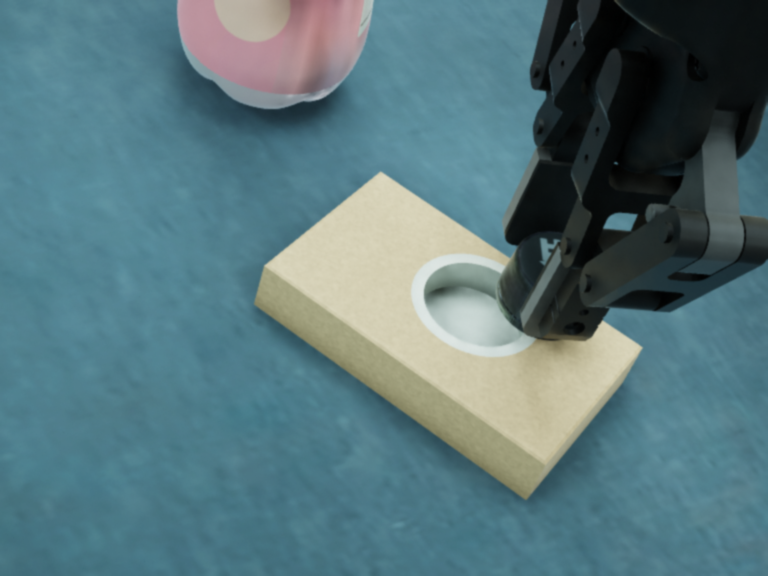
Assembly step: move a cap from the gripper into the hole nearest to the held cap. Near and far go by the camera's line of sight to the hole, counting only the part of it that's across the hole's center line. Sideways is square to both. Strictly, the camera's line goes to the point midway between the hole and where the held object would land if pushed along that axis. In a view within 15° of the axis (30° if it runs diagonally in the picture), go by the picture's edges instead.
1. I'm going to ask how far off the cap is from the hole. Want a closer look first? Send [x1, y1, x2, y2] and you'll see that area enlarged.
[330, 130, 660, 460]
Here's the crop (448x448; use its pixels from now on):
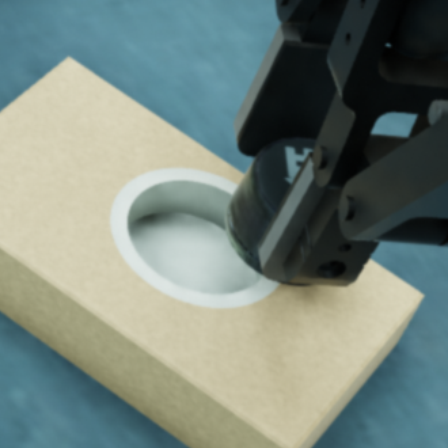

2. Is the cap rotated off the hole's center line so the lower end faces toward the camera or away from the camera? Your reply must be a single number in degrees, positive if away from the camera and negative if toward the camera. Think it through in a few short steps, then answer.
Lower end at [286, 233]
10 mm back along its center line: [300, 208]
If it were straight, that would be at [299, 205]
The difference has a component of 2.1 px toward the camera
At about 2.93 px/mm, that's 2.1 / 2.93 = 0.7 mm
Its rear end leans asin(0.7 / 10) = 4° that way, so its lower end points away from the camera
Answer: 4

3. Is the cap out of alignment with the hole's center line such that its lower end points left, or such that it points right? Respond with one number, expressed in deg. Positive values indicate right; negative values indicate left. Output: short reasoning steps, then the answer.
Lower end at [286, 233]
10 mm back along its center line: [300, 208]
If it were straight, that would be at [299, 205]
The difference has a component of 1.6 px right
At about 4.35 px/mm, that's 1.6 / 4.35 = 0.4 mm
Its rear end leans asin(0.4 / 10) = 2° that way, so its lower end points left
Answer: -2

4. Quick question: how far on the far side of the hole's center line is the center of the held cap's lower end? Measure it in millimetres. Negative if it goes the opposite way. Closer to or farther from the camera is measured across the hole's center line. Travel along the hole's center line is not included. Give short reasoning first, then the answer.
Lower end at [286, 233], hole at [200, 235]
Gap along the axis ≈ 2.9 mm
Pushed straight in, it lands at [282, 242]
Its miss has a component of 28.5 px away from the camera
Scale that way ≈ 2.96 px/mm
Offset = 28.5 / 2.96 = 9.6 mm
Answer: 9.6

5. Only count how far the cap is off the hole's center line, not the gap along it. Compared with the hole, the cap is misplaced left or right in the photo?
Right

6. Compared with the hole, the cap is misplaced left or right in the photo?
Right
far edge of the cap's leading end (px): [305, 190]
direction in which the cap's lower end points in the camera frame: [-0.25, 0.60, 0.76]
